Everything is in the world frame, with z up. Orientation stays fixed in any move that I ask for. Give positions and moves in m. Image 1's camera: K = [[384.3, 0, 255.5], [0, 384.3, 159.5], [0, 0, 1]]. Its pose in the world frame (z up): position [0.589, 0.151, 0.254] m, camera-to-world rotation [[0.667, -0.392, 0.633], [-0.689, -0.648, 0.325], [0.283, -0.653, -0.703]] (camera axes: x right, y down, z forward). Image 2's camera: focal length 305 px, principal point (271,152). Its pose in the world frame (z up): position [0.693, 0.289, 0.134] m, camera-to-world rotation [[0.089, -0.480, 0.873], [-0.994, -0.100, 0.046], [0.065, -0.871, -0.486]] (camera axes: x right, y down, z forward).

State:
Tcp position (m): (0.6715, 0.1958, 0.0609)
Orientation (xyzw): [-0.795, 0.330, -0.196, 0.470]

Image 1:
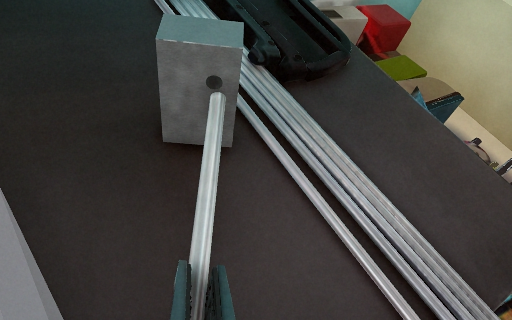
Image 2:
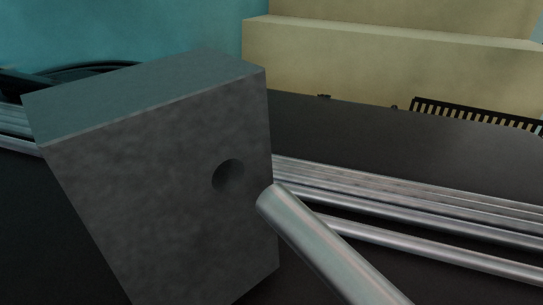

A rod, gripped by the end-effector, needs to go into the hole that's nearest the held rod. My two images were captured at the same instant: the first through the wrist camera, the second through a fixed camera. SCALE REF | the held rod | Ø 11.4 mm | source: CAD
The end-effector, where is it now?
(0.6715, 0.1958, 0.0609)
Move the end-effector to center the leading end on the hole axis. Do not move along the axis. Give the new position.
(0.6686, 0.1987, 0.0609)
